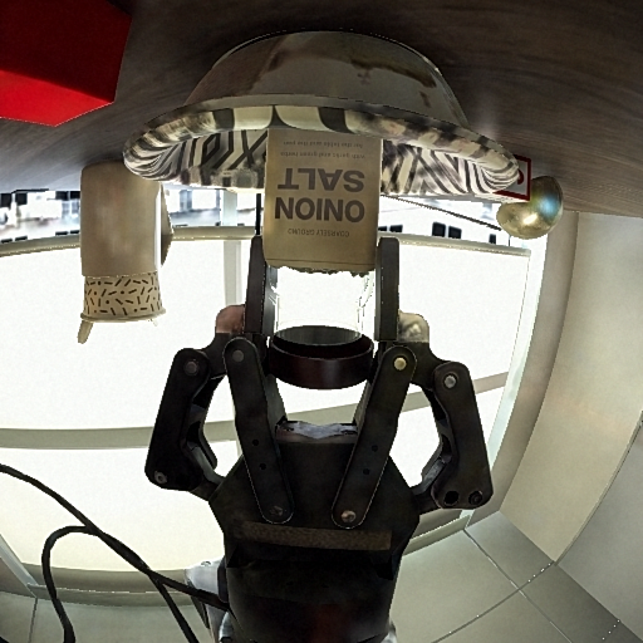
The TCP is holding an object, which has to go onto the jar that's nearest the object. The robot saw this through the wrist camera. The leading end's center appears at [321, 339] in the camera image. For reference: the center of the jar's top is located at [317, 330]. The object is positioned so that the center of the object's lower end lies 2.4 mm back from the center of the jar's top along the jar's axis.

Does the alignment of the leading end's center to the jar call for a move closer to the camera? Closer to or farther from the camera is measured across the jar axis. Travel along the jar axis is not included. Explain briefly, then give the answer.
Leading end at [321, 339], jar at [317, 330]
Gap along the axis ≈ 2.4 mm
Pushed straight on, it lands at [321, 334]
Its miss has a component of 3.9 px closer to the camera
Scale that way ≈ 0.72 px/mm
Offset = 3.9 / 0.72 = 5.4 mm
Answer: No
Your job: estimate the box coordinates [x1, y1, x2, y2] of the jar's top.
[272, 318, 362, 345]
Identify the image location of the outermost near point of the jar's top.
[316, 345]
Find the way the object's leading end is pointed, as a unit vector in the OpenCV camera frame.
[0.05, -0.96, -0.27]
